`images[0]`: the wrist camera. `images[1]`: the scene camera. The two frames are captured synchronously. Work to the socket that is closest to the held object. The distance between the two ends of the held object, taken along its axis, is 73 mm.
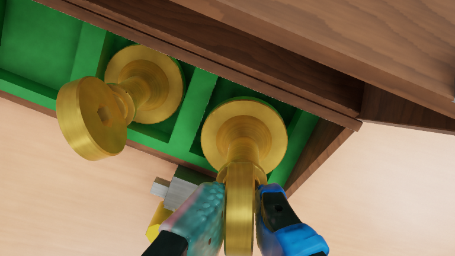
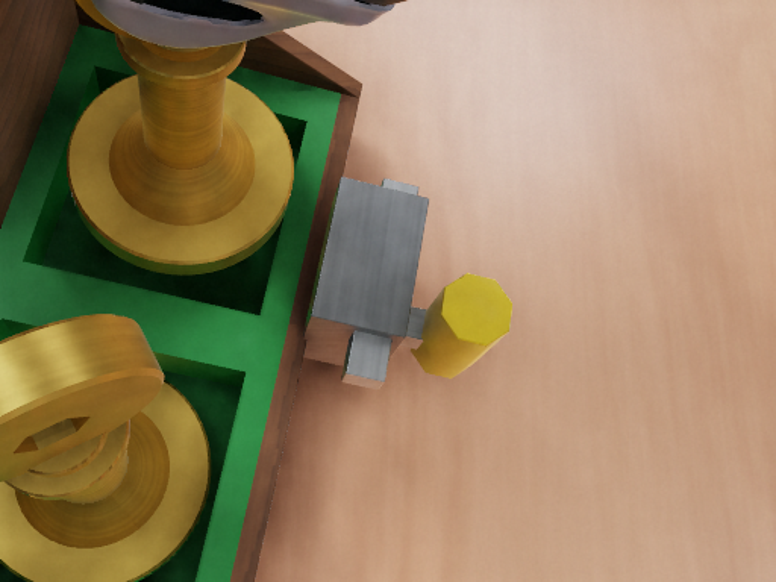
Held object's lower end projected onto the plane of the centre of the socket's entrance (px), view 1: x=244, y=133
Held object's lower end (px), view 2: x=183, y=176
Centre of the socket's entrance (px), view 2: x=174, y=186
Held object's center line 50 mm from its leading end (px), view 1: x=241, y=192
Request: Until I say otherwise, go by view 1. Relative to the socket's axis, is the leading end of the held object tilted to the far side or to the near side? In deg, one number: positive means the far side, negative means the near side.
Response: -0.9
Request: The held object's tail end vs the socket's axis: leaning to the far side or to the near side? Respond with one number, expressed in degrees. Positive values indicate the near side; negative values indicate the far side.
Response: -0.9
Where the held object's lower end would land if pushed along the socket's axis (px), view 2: x=184, y=186
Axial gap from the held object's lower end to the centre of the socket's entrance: 4 mm
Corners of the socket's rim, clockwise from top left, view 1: x=219, y=71, x=305, y=107, x=267, y=182, x=188, y=151
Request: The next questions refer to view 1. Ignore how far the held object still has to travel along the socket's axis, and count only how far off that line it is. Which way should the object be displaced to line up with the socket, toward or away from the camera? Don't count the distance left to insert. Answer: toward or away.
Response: toward
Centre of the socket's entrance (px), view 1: x=244, y=130
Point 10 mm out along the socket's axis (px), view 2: x=172, y=161
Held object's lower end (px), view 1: x=244, y=136
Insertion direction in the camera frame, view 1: [0.07, -0.33, 0.94]
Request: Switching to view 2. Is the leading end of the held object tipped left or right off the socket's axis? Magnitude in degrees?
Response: Left, 0.9°
